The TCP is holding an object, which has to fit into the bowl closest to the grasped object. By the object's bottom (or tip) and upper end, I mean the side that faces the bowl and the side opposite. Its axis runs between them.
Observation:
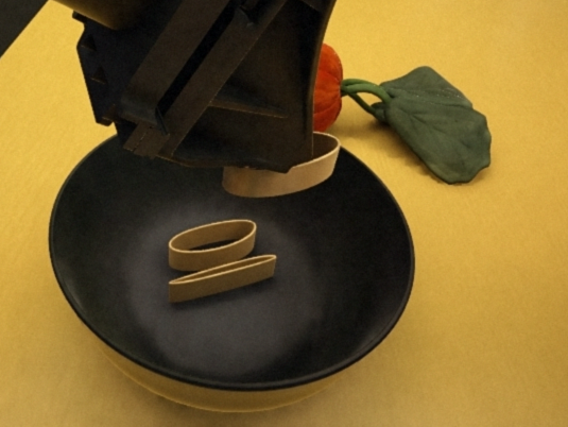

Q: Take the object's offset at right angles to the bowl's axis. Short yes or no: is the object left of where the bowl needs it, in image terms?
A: No
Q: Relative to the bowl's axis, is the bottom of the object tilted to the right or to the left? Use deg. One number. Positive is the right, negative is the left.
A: -1
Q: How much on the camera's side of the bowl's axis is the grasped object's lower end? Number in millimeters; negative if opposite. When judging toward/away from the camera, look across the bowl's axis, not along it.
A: 5.1
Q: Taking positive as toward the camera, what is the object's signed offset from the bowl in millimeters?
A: +5.1 mm
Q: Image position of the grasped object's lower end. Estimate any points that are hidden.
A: [278, 176]
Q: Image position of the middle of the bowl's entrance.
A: [231, 209]
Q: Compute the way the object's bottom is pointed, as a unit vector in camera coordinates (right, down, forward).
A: [-0.06, 0.80, 0.60]
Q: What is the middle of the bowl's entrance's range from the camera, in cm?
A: 25.1 cm
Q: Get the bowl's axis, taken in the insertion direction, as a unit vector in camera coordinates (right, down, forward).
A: [-0.05, 0.81, 0.58]
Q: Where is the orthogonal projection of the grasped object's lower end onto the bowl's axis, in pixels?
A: [237, 162]
